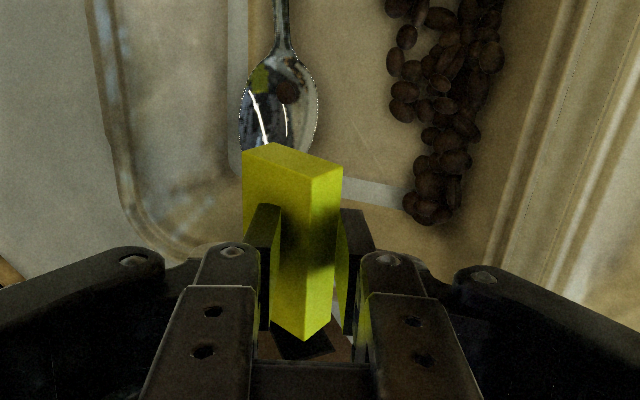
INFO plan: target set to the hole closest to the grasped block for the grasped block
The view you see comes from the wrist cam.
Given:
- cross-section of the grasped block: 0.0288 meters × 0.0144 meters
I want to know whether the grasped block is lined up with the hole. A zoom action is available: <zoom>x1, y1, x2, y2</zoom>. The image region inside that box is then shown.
<zoom>170, 70, 500, 400</zoom>
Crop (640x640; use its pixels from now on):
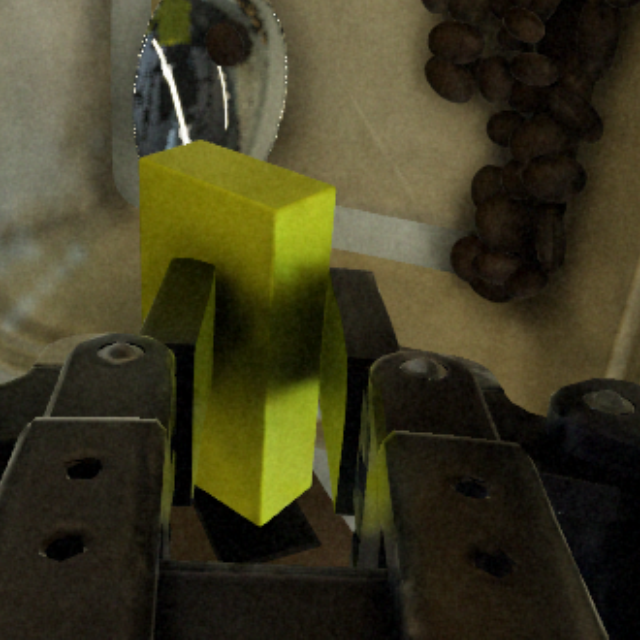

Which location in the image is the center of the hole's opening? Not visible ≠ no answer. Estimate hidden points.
(241, 496)

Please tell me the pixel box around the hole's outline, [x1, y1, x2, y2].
[175, 438, 315, 567]

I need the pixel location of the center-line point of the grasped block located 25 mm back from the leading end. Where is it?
(230, 354)

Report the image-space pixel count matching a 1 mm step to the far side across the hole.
3.4

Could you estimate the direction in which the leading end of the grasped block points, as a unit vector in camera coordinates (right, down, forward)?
[-0.06, 0.90, 0.44]

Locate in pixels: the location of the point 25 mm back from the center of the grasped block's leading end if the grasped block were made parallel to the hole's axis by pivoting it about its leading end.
(229, 356)

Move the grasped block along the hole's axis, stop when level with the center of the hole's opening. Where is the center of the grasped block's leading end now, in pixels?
(224, 549)

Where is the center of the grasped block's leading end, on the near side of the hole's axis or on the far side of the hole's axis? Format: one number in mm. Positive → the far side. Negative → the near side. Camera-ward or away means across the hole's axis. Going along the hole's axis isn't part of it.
-14.5

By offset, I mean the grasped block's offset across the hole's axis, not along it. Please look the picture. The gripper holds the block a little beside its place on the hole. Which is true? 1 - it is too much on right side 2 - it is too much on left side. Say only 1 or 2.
2

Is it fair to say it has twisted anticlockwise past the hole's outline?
Yes

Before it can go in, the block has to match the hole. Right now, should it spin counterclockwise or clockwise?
clockwise
